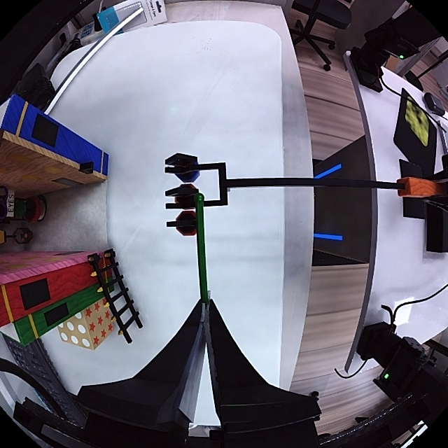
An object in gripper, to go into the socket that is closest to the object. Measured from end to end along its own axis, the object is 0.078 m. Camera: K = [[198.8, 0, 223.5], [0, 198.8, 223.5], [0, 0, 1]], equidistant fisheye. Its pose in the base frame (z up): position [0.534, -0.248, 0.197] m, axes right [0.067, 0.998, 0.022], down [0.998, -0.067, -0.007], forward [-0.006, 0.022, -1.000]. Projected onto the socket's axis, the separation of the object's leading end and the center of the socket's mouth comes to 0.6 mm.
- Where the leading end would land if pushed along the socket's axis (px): [198, 191]
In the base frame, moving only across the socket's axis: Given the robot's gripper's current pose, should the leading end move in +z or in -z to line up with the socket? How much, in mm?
Unclear from this view: probably between 17.0 mm -z and 6.0 mm -z. A closer look or another angle would help.
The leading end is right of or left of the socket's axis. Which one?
Right
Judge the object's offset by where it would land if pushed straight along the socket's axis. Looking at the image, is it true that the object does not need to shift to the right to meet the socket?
Yes
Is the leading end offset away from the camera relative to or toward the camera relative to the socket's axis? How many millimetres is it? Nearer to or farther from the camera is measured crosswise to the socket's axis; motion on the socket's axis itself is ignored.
Can't tell exactly from this view: probably between 21.0 mm toward and 5.0 mm toward. A closer look or another angle would help.
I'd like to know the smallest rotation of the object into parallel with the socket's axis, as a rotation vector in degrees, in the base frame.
[0, -4, 1]
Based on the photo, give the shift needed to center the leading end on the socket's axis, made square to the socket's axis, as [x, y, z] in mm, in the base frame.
[-0.3, -10.5, -8.6]
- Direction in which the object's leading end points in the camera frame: [-0.03, -1.00, -0.08]
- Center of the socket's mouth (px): [181, 195]
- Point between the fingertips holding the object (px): [206, 306]
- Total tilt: 4°
